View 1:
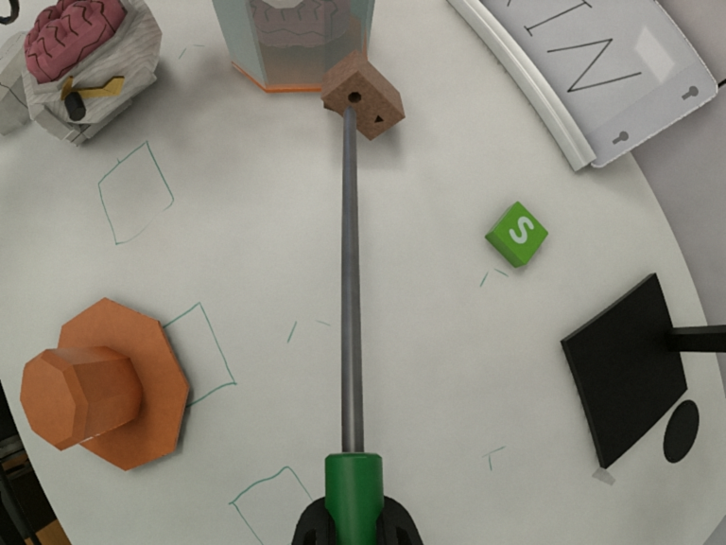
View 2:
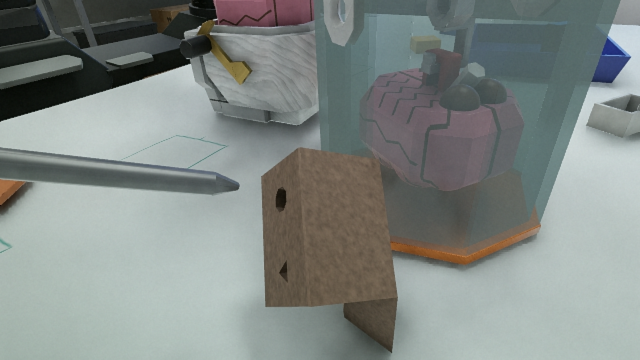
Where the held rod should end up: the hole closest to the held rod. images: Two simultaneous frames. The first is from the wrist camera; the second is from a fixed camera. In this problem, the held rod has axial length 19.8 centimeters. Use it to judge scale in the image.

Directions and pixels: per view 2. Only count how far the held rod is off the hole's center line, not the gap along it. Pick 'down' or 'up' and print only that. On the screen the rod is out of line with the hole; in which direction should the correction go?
down

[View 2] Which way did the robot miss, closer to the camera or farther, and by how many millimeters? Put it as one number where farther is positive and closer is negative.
+1.9 mm
